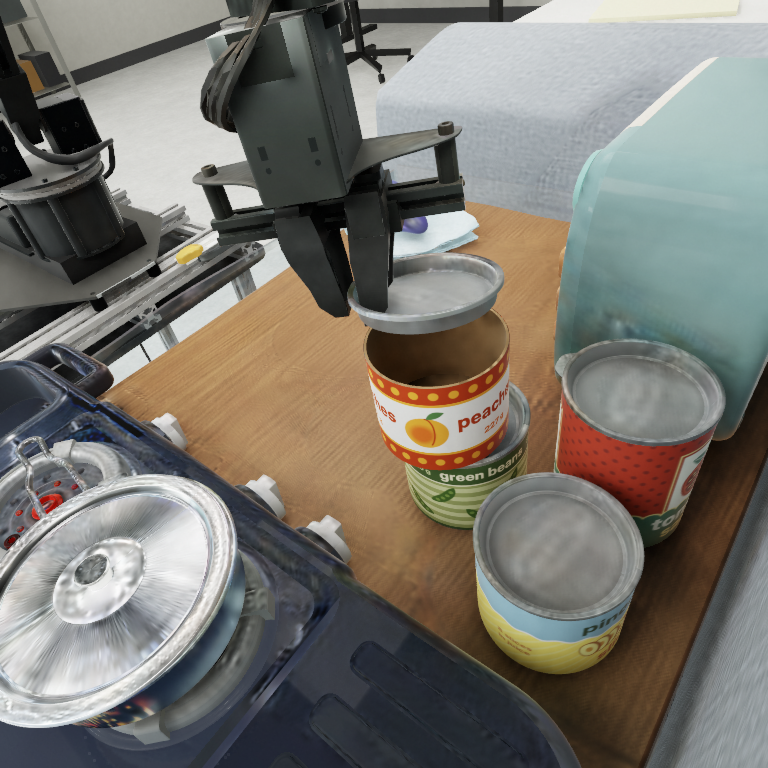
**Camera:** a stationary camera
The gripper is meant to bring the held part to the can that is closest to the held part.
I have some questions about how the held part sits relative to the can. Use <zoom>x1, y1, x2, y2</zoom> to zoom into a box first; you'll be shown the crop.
<zoom>250, 170, 550, 470</zoom>
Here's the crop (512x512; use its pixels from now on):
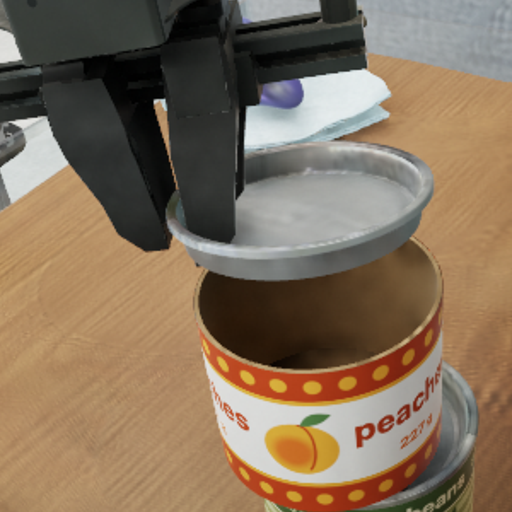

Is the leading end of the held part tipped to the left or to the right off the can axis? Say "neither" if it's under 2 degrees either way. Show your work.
Leading end at (300, 223)
10 mm back along its center line: (296, 187)
If it were straight, that would be at (297, 190)
The difference has a component of 0.6 px to the left
At about 4.07 px/mm, that's 0.6 / 4.07 = 0.1 mm
Its top leans asin(0.1 / 10) = 1° that way, so its leading end points to the right
=> neither

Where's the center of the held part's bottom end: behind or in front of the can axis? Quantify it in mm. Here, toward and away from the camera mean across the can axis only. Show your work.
Leading end at (300, 223), can at (315, 287)
Gap along the axis ≈ 18.5 mm
Pushed straight in, it lands at (307, 281)
Its miss has a component of 7.4 px away from the viewer
Scale that way ≈ 2.36 px/mm
Offset = 7.4 / 2.36 = 3.1 mm
=> behind, 3.1 mm

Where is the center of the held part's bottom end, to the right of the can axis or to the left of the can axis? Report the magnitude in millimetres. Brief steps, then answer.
Leading end at (300, 223), can at (315, 287)
Gap along the axis ≈ 18.5 mm
Pushed straight in, it lands at (307, 281)
Its miss has a component of 7.7 px to the left
Scale that way ≈ 3.8 px/mm
Offset = 7.7 / 3.8 = 2.0 mm
=> left, 2.0 mm

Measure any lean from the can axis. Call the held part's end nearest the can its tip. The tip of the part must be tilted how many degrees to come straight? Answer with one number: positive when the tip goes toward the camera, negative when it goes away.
-11°

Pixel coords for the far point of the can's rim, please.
(308, 219)

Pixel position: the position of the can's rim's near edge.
(324, 370)

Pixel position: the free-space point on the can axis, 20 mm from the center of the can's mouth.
(309, 225)

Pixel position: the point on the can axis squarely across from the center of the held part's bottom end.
(309, 230)
